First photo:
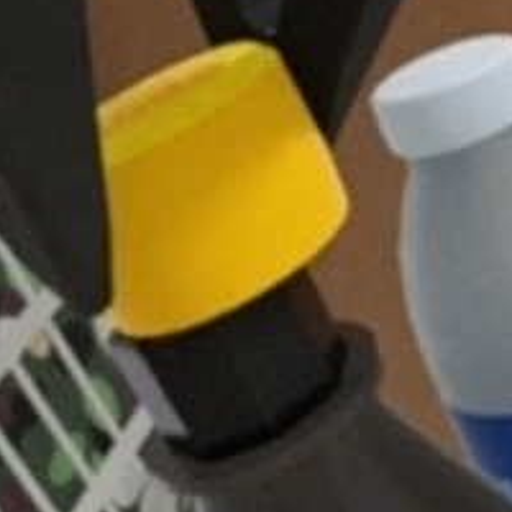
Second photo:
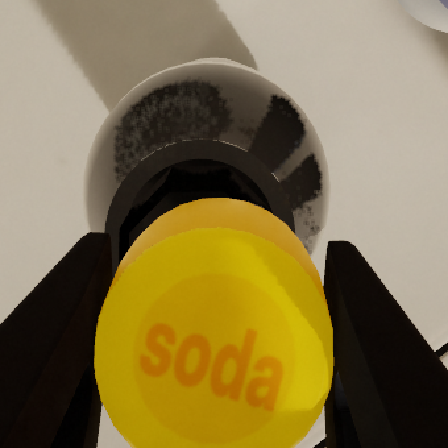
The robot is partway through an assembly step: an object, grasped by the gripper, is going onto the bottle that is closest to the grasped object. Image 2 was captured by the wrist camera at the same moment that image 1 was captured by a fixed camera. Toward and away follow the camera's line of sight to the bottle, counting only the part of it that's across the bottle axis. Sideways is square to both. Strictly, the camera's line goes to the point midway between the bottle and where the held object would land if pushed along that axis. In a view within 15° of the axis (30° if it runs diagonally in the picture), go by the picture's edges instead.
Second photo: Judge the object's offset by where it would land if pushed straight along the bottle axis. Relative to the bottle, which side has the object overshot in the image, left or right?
Right
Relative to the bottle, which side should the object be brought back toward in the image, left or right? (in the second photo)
Left
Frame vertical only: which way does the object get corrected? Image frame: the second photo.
Toward the top
